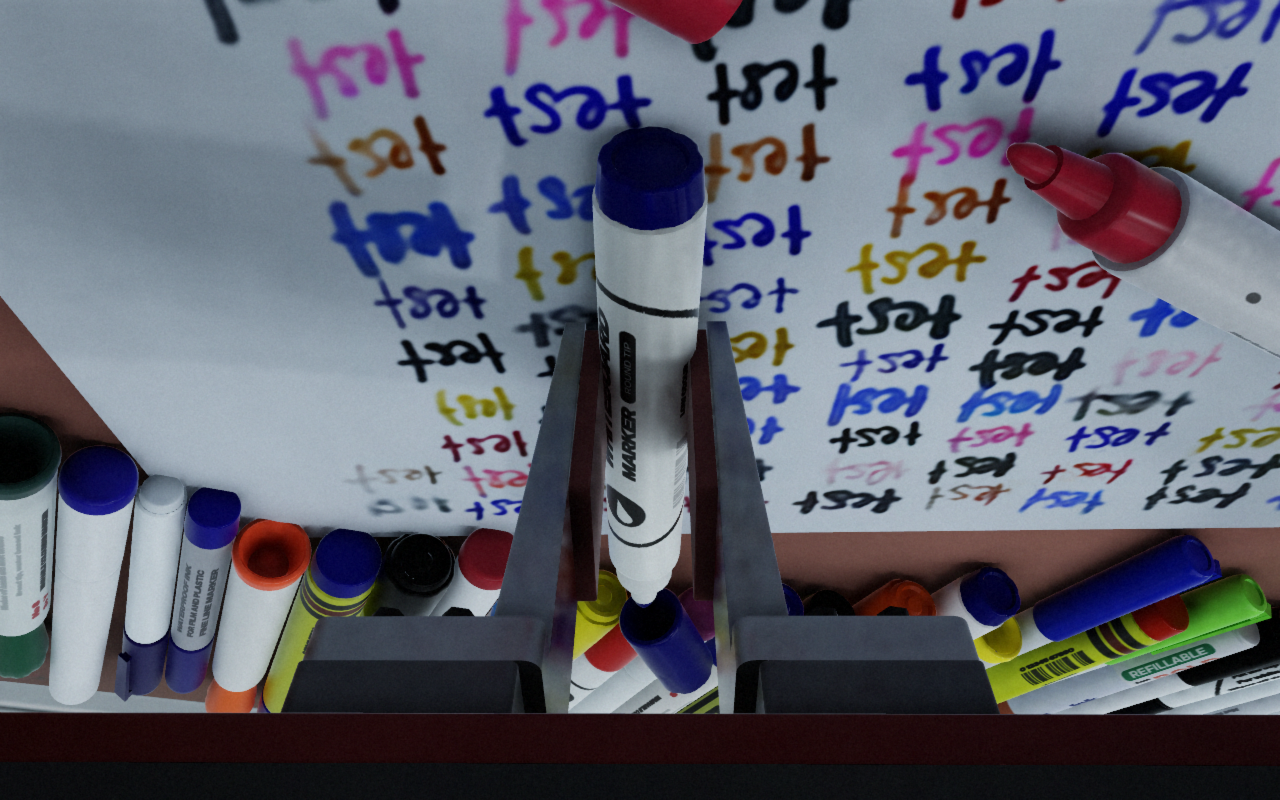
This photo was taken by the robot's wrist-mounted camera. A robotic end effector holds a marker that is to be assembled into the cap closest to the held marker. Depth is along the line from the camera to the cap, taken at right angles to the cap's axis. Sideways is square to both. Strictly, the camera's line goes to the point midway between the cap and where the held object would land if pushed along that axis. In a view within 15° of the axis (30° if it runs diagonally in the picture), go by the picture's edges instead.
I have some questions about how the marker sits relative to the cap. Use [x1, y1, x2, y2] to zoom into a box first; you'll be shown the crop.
[560, 540, 700, 680]
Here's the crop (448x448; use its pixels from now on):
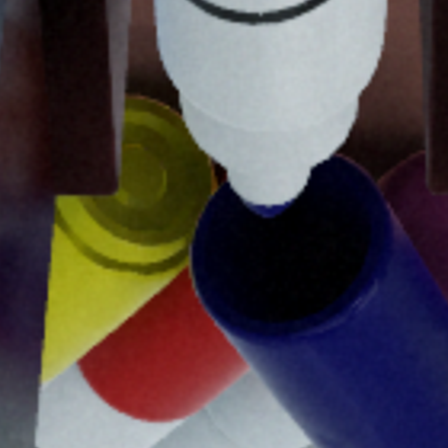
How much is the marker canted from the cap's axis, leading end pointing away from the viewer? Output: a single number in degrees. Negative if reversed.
10
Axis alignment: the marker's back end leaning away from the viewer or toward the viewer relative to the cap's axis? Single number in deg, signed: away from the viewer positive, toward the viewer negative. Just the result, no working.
-10
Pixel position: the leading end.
(267, 209)
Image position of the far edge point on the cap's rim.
(244, 178)
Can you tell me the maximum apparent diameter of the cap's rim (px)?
177 px
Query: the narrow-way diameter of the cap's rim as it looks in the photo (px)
151 px
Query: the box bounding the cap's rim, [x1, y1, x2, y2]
[205, 160, 369, 322]
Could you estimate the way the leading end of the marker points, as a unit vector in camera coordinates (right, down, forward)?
[0.00, 0.62, 0.79]
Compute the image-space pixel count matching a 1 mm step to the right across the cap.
13.0
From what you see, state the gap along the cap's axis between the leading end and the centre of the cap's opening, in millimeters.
5.3 mm
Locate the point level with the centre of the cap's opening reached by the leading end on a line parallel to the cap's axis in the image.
(288, 239)
